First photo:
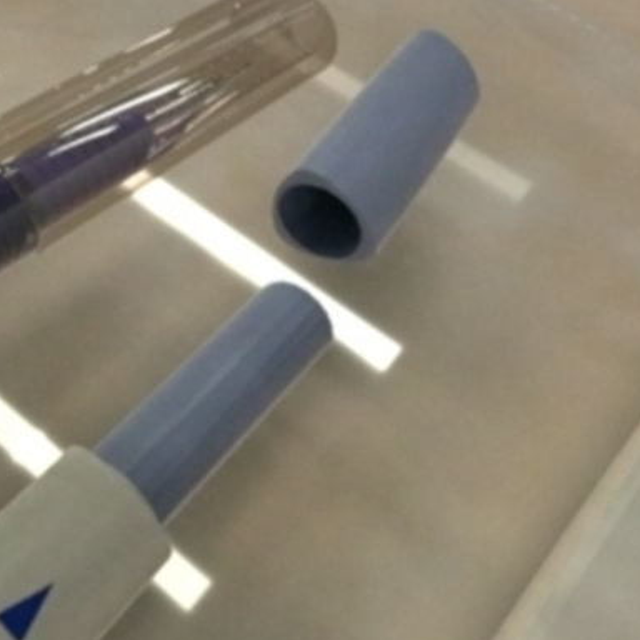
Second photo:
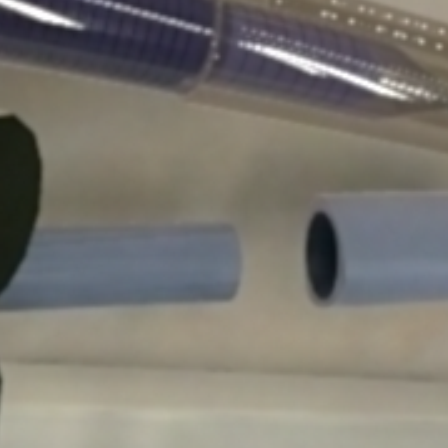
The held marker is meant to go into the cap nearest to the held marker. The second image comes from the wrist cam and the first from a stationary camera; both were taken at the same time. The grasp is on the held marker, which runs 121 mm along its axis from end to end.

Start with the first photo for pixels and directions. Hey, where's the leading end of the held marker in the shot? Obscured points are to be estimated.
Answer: (296, 316)
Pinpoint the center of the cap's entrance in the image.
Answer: (318, 222)
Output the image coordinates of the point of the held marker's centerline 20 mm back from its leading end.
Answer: (173, 442)
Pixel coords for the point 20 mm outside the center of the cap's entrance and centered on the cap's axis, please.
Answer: (217, 351)
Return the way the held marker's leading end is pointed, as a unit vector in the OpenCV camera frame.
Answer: [0.63, -0.56, 0.53]
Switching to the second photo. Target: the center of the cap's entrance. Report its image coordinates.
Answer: (321, 255)
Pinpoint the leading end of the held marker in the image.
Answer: (225, 261)
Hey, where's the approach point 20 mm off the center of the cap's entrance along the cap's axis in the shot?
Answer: (145, 262)
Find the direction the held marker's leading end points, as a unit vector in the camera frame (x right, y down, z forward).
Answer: [0.97, -0.04, 0.25]
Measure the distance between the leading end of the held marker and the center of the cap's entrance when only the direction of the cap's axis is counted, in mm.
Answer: 9.8
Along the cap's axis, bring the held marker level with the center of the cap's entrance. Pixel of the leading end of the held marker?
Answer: (306, 258)
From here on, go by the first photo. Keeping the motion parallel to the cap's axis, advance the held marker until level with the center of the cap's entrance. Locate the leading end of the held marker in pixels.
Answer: (340, 256)
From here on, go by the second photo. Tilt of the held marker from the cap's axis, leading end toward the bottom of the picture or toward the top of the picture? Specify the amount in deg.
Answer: 0 degrees
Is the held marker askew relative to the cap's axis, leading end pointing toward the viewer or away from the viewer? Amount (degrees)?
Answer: 7 degrees away
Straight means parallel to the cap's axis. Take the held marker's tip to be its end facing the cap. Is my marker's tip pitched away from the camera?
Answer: Yes.
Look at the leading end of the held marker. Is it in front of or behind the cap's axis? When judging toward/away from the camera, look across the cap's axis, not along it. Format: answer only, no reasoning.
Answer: behind
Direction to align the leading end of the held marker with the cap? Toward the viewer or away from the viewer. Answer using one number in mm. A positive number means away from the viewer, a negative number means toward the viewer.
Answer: -4.8
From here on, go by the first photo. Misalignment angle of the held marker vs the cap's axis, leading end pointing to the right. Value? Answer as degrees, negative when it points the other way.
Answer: 6
